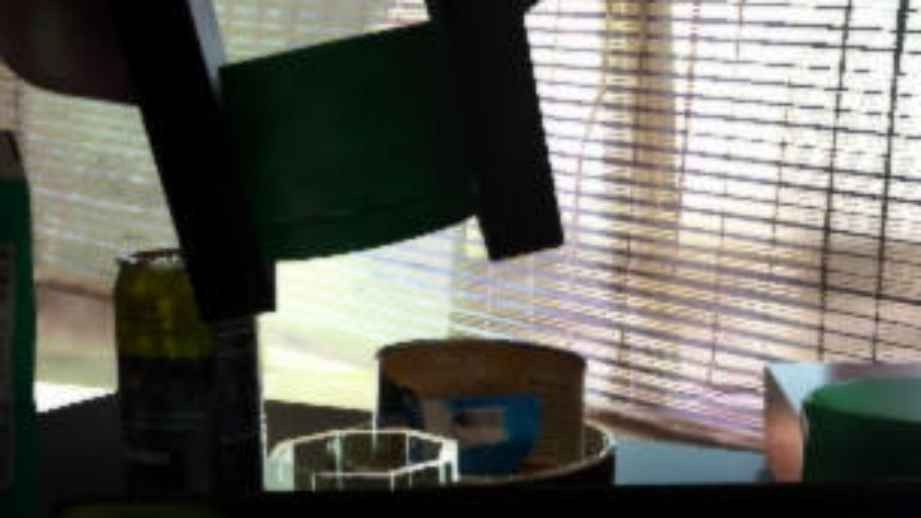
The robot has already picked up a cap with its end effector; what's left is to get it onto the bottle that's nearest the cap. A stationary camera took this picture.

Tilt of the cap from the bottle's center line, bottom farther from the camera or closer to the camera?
Farther

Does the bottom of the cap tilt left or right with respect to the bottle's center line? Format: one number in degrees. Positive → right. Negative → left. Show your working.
Bottom at [365, 232]
10 mm back along its center line: [345, 137]
If it were straight, that would be at [361, 135]
The difference has a component of 16.3 px left
At about 9.81 px/mm, that's 16.3 / 9.81 = 1.7 mm
Its back end leans asin(1.7 / 10) = 10° that way, so its bottom points right
Final answer: +10

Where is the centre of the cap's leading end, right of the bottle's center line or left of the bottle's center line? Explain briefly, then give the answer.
Bottom at [365, 232], bottle at [362, 451]
Gap along the axis ≈ 22.4 mm
Pushed straight on, it lands at [374, 446]
Its miss has a component of 11.7 px right
Scale that way ≈ 9.67 px/mm
Offset = 11.7 / 9.67 = 1.2 mm
Final answer: Right

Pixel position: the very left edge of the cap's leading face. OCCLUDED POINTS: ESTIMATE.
[248, 257]

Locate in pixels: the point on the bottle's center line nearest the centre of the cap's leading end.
[353, 235]
